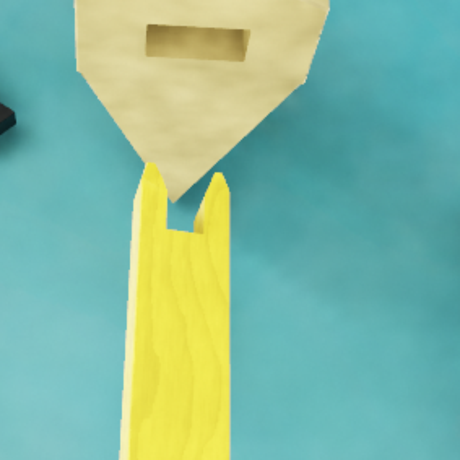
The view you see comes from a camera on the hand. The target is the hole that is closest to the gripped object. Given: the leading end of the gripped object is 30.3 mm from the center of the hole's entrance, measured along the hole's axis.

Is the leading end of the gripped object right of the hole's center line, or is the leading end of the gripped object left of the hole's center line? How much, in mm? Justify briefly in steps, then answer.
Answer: Leading end at [181, 176], hole at [196, 43]
Gap along the axis ≈ 30.3 mm
Pushed straight in, it lands at [183, 48]
Its miss has a component of 13.0 px left
Scale that way ≈ 4.67 px/mm
Offset = 13.0 / 4.67 = 2.8 mm
Answer: left, 2.8 mm
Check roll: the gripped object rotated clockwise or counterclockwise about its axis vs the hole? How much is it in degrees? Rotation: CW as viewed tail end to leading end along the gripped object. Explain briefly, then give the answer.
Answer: Across its leading end, its midline runs from [142, 170] to [220, 182]
Matched to the hole, that would run from [141, 173] to [221, 178]
So it's rolled about 8° clockwise
Answer: clockwise, 8°
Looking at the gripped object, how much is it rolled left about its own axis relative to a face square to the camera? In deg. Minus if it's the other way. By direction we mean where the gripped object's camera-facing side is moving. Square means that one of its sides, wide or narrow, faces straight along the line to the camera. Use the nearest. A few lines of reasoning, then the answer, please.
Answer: Across its leading end, its midline runs from [142, 170] to [220, 182]
Square to the camera, that would run from [141, 175] to [221, 177]
So it's rolled about 12° right
Answer: -12
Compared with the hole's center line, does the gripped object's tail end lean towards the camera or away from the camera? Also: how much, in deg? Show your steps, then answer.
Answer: If it were straight, the gripped object would be seen about 65° from end-on
It's seen about 54° from end-on
Its tail end leans 65 - 54 = 11° towards the camera, so its leading end points away from the camera
Answer: towards, 11°
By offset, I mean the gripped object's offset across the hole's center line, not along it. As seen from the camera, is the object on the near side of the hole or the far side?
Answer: far
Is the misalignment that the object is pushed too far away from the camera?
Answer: Yes
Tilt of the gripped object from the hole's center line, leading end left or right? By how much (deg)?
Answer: 0°
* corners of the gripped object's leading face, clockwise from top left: [146, 159], [224, 171], [216, 192], [139, 180]
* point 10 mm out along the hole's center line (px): [196, 84]
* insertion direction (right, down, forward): [0.00, -0.92, 0.38]
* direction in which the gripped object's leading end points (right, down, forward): [0.00, -0.84, 0.55]
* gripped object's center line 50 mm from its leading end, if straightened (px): [177, 416]
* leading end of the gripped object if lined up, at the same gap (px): [195, 171]
